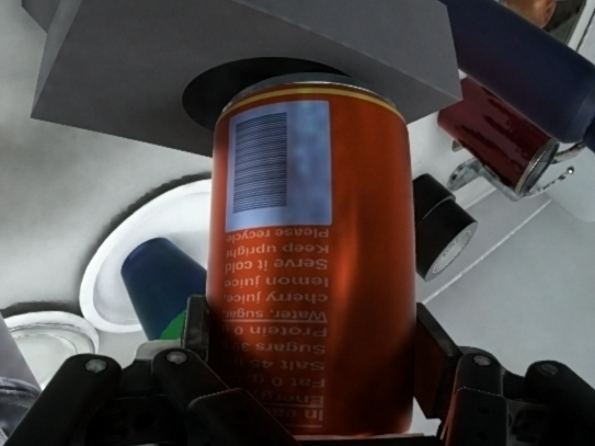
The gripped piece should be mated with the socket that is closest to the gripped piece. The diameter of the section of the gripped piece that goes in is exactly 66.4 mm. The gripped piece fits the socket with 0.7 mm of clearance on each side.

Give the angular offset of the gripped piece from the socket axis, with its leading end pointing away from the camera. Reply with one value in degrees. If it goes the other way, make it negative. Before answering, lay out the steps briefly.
Leading end at (310, 108)
50 mm back along its center line: (310, 251)
If it were straight, that would be at (311, 251)
The difference has a component of 0.4 px farther from the camera
At about 0.64 px/mm, that's 0.4 / 0.64 = 0.6 mm
Its tail end leans asin(0.6 / 50) = 1° that way, so its leading end points closer to the camera
Answer: -1

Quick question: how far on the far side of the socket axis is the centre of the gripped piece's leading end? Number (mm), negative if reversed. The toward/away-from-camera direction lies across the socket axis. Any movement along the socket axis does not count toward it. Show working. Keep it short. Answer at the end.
Leading end at (310, 108), socket at (274, 106)
Gap along the axis ≈ 4.9 mm
Pushed straight in, it lands at (310, 96)
Its miss has a component of 10.0 px closer to the camera
Scale that way ≈ 1.29 px/mm
Offset = 10.0 / 1.29 = 7.8 mm
Answer: -7.8

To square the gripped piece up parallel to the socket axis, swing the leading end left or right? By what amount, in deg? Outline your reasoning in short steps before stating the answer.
Leading end at (310, 108)
50 mm back along its center line: (310, 251)
If it were straight, that would be at (311, 251)
The difference has a component of 0.6 px left
At about 3.12 px/mm, that's 0.6 / 3.12 = 0.2 mm
Its tail end leans asin(0.2 / 50) = 0° that way
Answer: 0°

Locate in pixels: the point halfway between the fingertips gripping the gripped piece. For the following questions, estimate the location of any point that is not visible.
(303, 318)

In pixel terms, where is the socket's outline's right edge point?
(366, 107)

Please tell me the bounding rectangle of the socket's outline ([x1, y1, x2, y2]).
[182, 57, 367, 142]

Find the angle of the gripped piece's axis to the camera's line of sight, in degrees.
64

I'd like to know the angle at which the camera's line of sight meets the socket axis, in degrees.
63

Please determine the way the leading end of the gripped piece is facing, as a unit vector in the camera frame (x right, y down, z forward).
[0.07, -0.98, 0.21]

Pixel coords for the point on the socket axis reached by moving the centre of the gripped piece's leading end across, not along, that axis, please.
(274, 118)
